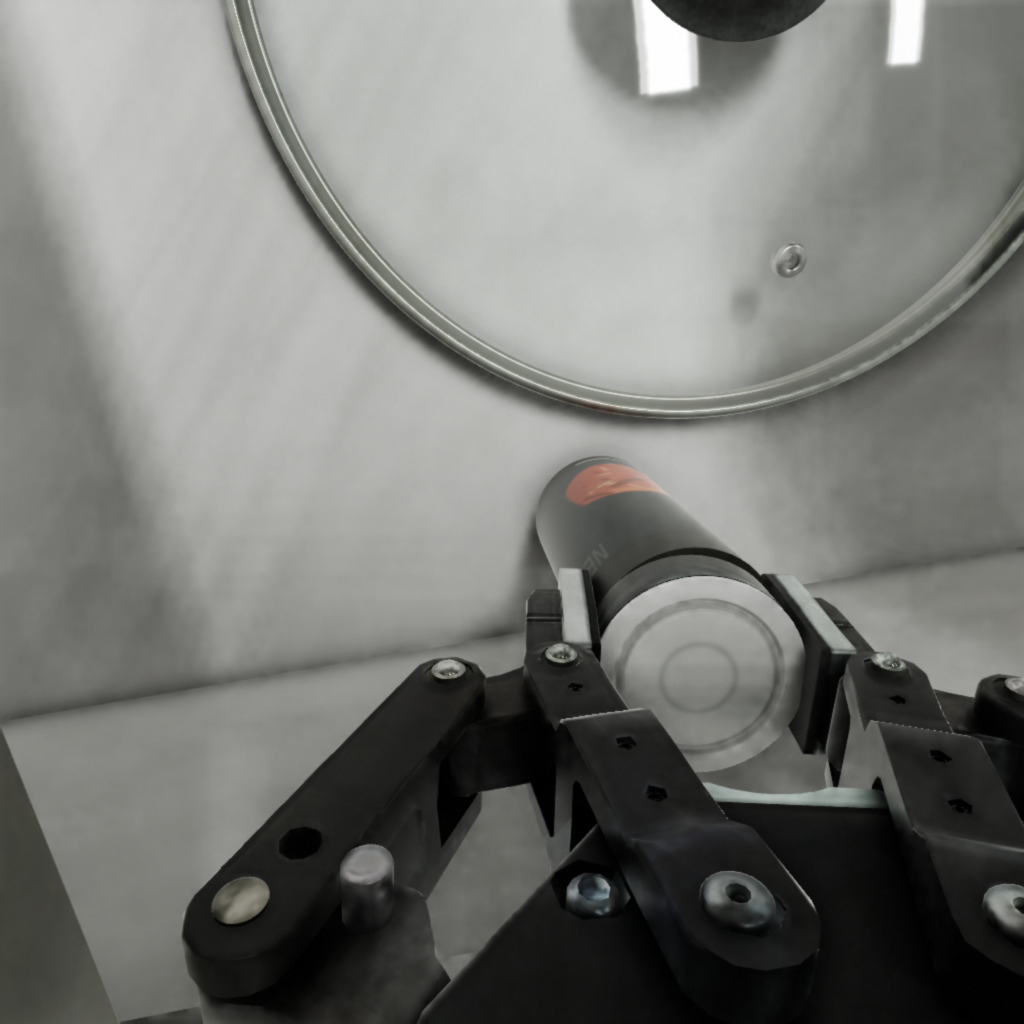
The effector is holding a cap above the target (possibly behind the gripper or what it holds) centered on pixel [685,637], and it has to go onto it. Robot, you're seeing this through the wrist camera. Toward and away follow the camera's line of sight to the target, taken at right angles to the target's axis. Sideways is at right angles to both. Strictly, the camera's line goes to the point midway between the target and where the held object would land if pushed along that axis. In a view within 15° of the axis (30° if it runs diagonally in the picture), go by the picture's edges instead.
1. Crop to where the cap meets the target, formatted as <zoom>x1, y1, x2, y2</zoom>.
<zoom>430, 430, 830, 830</zoom>
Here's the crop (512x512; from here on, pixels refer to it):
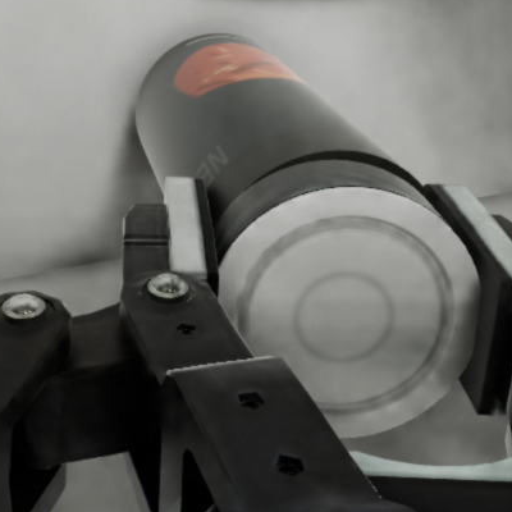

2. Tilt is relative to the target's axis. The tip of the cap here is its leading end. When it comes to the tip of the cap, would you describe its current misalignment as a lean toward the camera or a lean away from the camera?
Away

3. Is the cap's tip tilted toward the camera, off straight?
No.

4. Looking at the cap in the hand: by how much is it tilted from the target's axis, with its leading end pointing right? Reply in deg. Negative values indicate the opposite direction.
5

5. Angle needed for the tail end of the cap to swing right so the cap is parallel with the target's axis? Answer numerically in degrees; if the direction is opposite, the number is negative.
5
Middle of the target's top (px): [327, 265]
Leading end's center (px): [325, 280]
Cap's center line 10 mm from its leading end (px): [339, 309]
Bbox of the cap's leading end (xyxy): [199, 159, 453, 392]
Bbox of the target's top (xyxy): [205, 150, 446, 373]
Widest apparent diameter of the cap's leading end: 256 px
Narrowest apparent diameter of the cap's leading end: 230 px
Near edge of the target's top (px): [262, 174]
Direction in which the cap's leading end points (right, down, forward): [0.02, -0.25, 0.97]
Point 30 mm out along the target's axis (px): [401, 367]
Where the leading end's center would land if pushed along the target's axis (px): [317, 267]
